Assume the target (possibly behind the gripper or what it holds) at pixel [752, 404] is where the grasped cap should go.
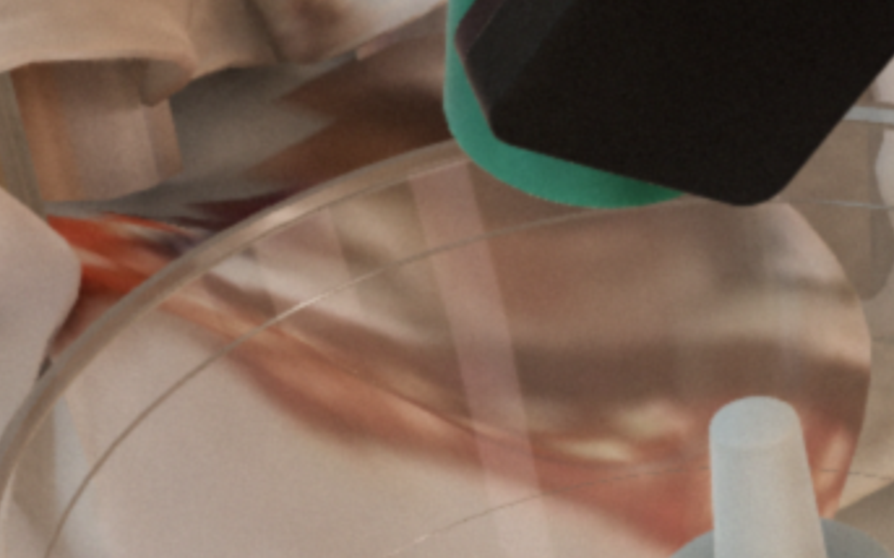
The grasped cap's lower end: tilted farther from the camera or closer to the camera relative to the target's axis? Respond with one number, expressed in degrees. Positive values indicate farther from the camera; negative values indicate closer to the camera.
12

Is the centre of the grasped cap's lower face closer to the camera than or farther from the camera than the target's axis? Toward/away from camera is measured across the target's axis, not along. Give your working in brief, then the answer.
Lower end at (593, 119), target at (752, 404)
Gap along the axis ≈ 25.0 mm
Pushed straight on, it lands at (638, 452)
Its miss has a component of 33.3 px closer to the camera
Scale that way ≈ 8.51 px/mm
Offset = 33.3 / 8.51 = 3.9 mm
Answer: closer

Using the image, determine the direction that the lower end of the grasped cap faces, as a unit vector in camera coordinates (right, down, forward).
[-0.05, 0.68, 0.73]

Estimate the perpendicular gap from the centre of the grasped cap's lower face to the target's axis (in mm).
8.8 mm
